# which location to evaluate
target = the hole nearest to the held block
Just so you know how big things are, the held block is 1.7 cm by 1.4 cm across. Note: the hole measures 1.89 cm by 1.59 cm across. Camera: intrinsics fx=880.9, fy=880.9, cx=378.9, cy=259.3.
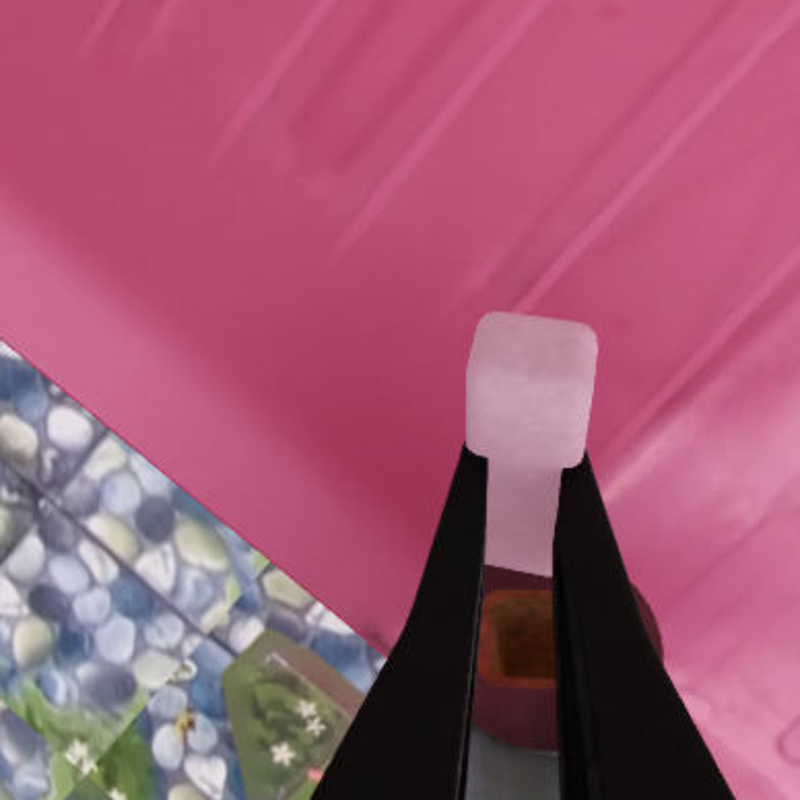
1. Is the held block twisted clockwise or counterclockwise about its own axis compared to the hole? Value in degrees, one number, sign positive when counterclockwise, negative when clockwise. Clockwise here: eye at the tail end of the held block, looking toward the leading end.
-7
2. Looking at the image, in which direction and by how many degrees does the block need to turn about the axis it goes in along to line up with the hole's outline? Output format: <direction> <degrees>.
counterclockwise 7
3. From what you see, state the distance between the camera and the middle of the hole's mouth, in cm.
17.7 cm
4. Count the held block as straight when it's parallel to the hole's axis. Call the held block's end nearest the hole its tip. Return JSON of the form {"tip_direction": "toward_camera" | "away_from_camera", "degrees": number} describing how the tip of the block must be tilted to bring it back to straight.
{"tip_direction": "toward_camera", "degrees": 9}
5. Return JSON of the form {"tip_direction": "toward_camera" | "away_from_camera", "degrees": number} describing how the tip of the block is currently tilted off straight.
{"tip_direction": "away_from_camera", "degrees": 9}
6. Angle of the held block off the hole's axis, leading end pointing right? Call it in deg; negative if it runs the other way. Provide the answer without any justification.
-5
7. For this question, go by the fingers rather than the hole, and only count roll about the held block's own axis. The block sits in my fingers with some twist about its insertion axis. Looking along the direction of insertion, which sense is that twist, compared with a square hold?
Clockwise
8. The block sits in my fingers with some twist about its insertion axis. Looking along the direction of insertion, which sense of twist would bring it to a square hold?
Counterclockwise
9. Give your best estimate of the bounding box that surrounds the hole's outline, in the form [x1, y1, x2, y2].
[489, 597, 600, 681]
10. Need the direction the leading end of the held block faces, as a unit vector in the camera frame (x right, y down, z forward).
[0.06, 0.74, 0.67]
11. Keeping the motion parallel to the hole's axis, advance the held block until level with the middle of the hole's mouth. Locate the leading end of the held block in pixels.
(525, 615)
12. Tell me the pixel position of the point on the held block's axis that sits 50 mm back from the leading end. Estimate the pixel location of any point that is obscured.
(533, 344)
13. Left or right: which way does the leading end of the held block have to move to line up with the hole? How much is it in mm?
right, 2.9 mm
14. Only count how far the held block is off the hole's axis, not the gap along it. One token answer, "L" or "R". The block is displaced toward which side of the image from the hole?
L
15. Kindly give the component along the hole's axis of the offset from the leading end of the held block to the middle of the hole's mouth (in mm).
21.4 mm
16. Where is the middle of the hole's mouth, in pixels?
(543, 637)
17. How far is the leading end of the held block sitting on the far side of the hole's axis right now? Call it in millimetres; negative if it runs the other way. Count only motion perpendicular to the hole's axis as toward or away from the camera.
4.7
